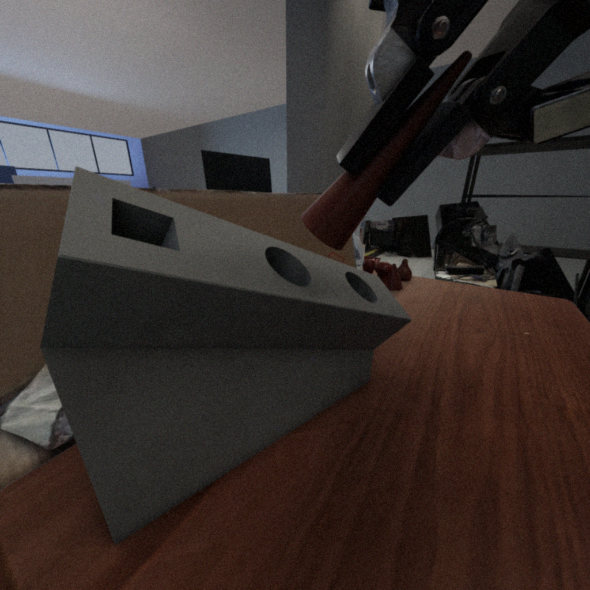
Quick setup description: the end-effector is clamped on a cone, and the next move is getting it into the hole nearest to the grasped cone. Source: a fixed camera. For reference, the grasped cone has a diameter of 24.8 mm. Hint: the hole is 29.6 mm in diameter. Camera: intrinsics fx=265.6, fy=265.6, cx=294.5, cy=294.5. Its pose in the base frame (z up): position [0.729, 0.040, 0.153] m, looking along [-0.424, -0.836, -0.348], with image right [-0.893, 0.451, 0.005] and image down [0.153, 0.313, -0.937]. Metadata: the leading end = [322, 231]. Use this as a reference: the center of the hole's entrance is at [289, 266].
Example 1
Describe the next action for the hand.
Shift the cone 2.3 mm left and 4.8 mm to the far side. Then slide it straight in.
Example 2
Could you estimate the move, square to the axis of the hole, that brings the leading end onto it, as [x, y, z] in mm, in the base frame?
[-1.7, -4.7, 1.8]
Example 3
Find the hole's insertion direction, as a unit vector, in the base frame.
[0.41, -0.46, -0.79]
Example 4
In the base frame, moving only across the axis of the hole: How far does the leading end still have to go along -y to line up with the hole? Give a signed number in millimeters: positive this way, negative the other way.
4.7
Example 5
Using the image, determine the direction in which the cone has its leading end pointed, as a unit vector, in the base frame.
[0.40, -0.48, -0.78]
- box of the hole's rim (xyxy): [265, 246, 311, 286]
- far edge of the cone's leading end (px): [326, 226]
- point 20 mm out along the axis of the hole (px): [311, 237]
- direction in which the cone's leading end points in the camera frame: [-0.58, 0.65, 0.50]
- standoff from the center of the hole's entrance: 26.7 mm
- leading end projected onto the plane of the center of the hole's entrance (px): [289, 271]
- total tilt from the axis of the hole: 1°
